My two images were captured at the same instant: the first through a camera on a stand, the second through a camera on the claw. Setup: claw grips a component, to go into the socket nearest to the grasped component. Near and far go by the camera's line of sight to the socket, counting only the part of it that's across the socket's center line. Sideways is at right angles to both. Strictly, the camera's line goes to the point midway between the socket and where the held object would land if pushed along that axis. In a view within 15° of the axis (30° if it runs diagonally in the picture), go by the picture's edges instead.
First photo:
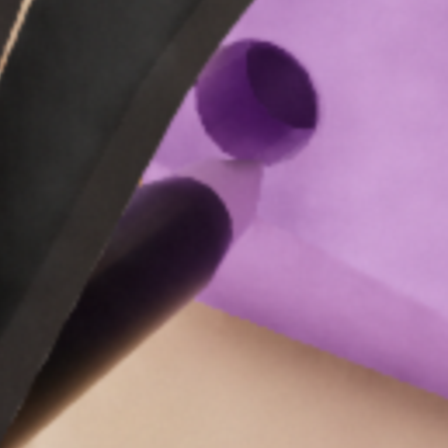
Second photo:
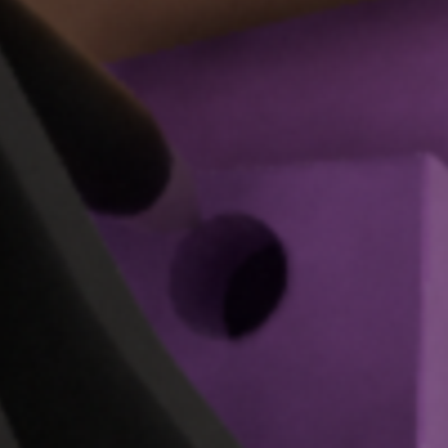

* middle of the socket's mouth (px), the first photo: (256, 103)
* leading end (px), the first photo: (264, 161)
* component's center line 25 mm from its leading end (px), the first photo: (127, 270)
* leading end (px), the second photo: (201, 227)
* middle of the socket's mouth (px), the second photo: (226, 275)
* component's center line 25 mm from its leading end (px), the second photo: (69, 126)
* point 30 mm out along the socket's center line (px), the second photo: (56, 187)
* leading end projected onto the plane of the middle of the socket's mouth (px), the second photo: (202, 227)
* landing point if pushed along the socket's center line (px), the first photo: (265, 160)
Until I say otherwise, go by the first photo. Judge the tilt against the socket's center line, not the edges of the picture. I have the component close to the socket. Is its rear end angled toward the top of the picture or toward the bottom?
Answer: Bottom
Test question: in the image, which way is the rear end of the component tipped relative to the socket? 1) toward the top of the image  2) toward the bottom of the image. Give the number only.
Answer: 2
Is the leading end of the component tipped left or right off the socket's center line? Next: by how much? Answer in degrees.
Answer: right, 2.8°
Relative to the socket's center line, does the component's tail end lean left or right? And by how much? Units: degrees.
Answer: left, 2.8°
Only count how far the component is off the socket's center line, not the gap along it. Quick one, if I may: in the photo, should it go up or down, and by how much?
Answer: Up, 4.9 mm
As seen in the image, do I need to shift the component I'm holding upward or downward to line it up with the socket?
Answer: upward
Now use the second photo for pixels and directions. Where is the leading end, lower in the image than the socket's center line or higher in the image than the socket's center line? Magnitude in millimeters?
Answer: higher, 2.6 mm
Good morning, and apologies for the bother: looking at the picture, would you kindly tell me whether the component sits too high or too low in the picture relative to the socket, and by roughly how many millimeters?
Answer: Too high, by 2.6 mm
